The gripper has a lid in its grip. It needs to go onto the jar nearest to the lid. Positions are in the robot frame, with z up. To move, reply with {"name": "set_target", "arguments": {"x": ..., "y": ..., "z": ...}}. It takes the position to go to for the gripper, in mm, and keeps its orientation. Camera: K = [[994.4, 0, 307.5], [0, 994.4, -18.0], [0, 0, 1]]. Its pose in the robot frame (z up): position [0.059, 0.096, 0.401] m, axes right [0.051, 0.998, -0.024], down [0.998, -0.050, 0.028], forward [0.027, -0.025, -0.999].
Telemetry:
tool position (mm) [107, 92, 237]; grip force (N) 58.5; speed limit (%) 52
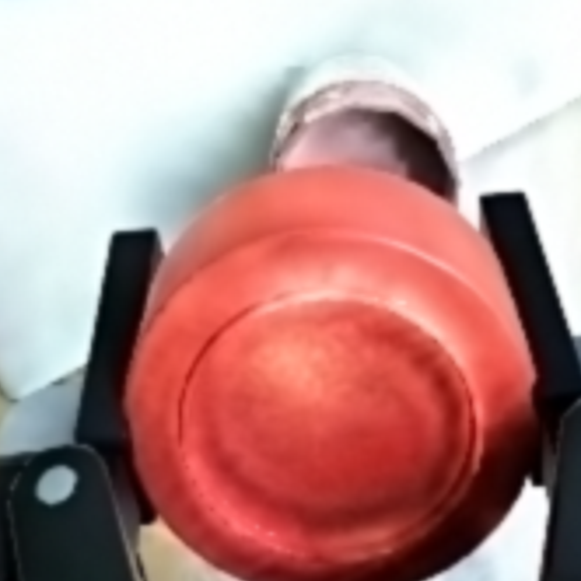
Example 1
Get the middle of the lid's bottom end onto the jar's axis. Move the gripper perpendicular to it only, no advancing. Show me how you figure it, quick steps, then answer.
Now at [107, 92, 237]
Move by [6, 9, 0]
x: 107 + 6 = 113
y: 92 + 9 = 101
z: 237 + 0 = 237
So: {"name": "set_target", "arguments": {"x": 113, "y": 101, "z": 237}}

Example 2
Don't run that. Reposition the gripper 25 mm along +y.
{"name": "set_target", "arguments": {"x": 107, "y": 117, "z": 237}}
